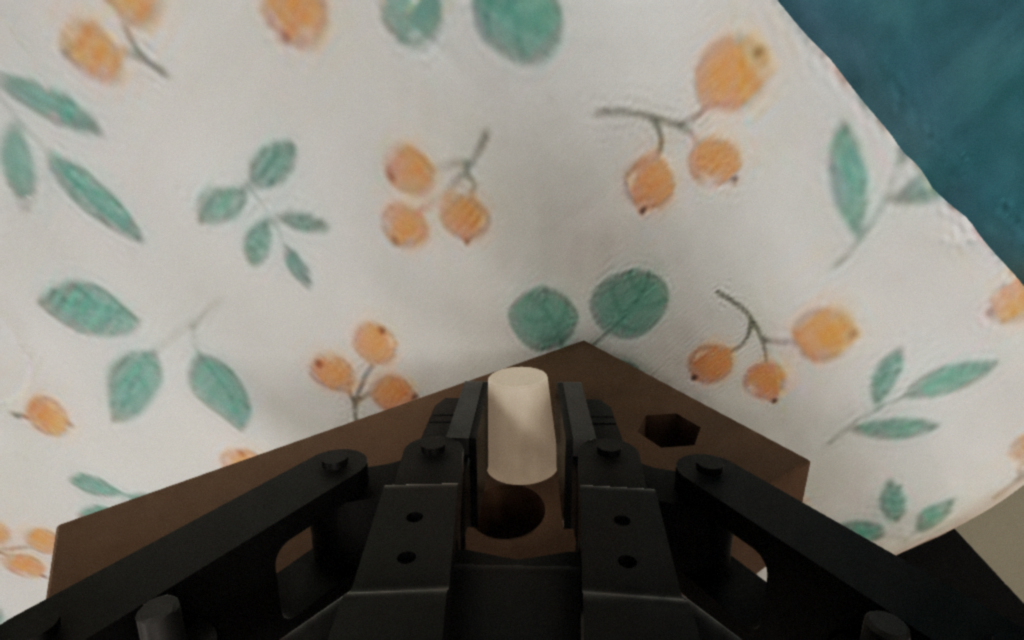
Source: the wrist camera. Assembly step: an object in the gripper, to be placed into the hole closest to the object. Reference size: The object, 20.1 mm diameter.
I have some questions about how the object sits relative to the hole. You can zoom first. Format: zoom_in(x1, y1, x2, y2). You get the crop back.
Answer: zoom_in(400, 360, 660, 620)
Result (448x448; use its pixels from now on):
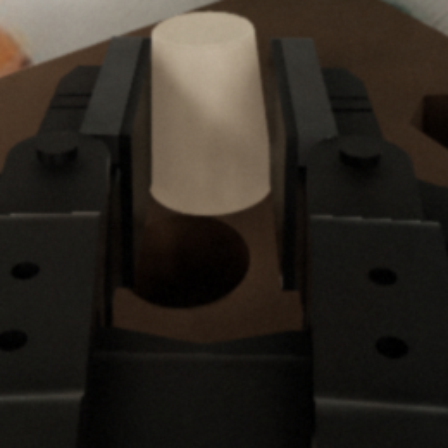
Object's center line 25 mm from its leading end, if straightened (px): (204, 49)
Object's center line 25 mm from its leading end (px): (203, 38)
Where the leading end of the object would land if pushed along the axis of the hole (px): (215, 256)
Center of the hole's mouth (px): (184, 258)
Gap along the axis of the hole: 15.3 mm
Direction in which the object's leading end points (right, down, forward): [0.05, 0.97, 0.26]
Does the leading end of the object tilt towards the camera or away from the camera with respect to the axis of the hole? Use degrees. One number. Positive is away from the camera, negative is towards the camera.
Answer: -9
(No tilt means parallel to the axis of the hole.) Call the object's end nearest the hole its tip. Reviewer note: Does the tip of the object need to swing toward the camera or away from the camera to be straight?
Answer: The tip needs to swing 9° away from the camera.
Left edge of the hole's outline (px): (118, 262)
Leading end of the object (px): (211, 183)
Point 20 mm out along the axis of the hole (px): (177, 161)
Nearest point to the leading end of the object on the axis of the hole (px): (179, 185)
